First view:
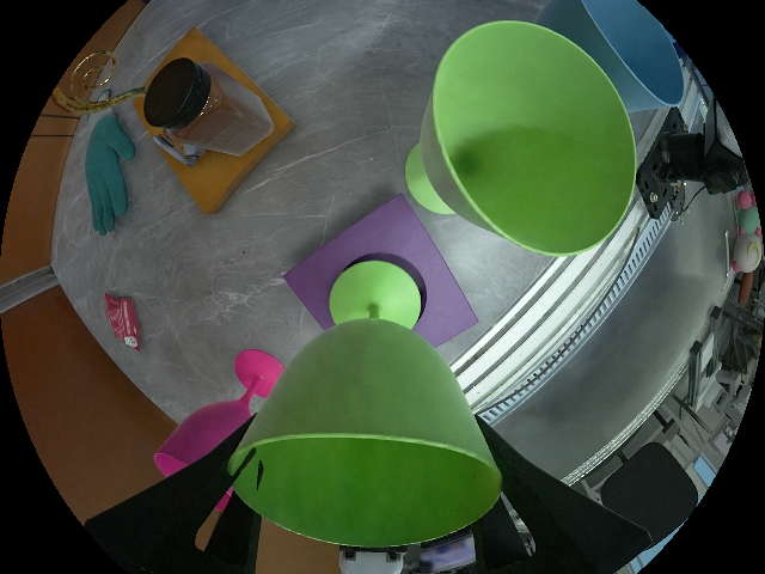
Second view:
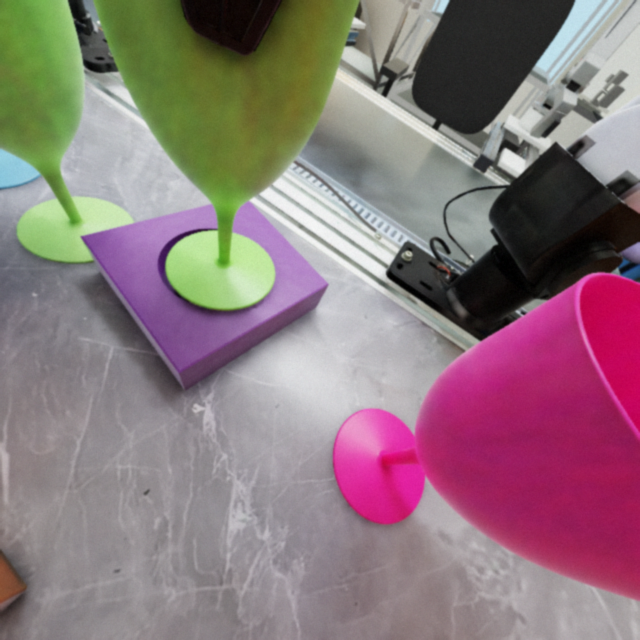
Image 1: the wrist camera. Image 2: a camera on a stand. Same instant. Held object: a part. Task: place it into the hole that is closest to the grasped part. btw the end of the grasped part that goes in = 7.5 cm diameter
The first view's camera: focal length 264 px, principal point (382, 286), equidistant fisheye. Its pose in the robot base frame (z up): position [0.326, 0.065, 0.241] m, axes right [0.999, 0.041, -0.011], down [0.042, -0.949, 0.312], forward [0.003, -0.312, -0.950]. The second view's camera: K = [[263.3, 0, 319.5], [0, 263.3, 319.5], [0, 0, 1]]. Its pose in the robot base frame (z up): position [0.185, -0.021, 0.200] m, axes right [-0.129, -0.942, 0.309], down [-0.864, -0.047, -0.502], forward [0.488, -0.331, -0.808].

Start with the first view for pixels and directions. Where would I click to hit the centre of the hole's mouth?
(380, 298)

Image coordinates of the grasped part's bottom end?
(374, 305)

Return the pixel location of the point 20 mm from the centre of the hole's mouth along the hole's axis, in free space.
(380, 307)

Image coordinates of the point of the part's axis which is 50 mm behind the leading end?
(373, 334)

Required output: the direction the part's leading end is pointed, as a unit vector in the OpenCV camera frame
[0.00, -0.32, 0.95]

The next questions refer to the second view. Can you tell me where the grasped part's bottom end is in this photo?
(224, 268)

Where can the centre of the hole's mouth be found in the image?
(216, 264)

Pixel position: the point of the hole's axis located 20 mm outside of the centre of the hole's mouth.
(216, 245)

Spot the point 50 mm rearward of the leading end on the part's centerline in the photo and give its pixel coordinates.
(225, 210)

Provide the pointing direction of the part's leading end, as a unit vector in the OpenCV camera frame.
[-0.31, 0.51, 0.80]

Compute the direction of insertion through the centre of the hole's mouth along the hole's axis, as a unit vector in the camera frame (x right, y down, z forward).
[-0.31, 0.50, 0.81]

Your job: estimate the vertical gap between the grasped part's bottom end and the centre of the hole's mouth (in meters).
0.0022 m

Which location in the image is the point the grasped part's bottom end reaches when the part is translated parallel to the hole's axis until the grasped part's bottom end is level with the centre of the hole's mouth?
(224, 270)

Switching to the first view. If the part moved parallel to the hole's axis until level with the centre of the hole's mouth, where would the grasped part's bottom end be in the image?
(375, 304)

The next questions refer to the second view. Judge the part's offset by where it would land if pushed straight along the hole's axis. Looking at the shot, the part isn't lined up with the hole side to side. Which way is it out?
Right

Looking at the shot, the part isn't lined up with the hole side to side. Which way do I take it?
Left

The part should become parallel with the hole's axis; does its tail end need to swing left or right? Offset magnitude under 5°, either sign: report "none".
none

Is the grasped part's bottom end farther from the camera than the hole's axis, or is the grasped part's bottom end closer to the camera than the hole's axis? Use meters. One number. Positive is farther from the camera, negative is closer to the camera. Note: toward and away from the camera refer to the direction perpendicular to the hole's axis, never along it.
-0.0046

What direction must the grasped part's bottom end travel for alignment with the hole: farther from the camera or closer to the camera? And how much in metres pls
Farther, 0.0046 m

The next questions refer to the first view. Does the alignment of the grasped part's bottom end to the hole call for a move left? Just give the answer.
No
